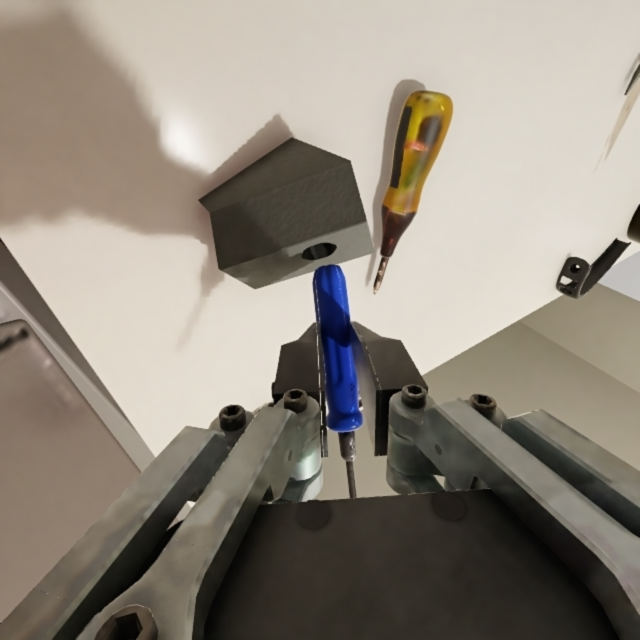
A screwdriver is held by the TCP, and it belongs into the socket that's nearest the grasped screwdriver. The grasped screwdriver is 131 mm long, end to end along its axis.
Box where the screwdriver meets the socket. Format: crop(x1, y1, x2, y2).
crop(240, 200, 440, 400)
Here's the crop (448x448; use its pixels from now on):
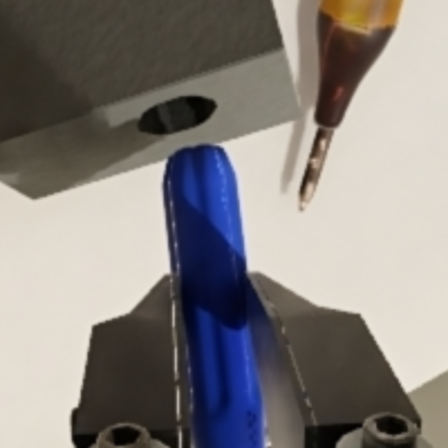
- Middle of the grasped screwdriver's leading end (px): (195, 149)
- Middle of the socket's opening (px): (176, 116)
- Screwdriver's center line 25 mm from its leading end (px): (210, 280)
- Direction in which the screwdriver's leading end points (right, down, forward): [-0.11, -0.99, 0.10]
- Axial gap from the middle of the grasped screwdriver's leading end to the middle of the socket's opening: 8.5 mm
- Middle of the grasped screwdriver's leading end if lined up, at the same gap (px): (185, 156)
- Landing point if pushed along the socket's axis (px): (186, 108)

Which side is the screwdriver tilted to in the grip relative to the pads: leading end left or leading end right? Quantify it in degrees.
3 degrees left

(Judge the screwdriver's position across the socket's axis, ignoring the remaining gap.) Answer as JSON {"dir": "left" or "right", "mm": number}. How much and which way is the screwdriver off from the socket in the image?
{"dir": "right", "mm": 2.1}

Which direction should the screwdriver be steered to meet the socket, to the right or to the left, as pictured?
It should be steered to the left.

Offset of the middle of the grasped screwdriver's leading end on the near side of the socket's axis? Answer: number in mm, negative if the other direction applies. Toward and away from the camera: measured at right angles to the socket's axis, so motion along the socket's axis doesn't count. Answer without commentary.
2.3

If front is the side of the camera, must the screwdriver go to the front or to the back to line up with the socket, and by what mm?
To the back, 2.3 mm.

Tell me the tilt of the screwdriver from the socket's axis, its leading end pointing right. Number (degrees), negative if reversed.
7

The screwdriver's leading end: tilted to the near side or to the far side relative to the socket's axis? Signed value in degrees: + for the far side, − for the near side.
-6

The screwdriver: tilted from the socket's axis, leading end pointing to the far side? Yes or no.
No
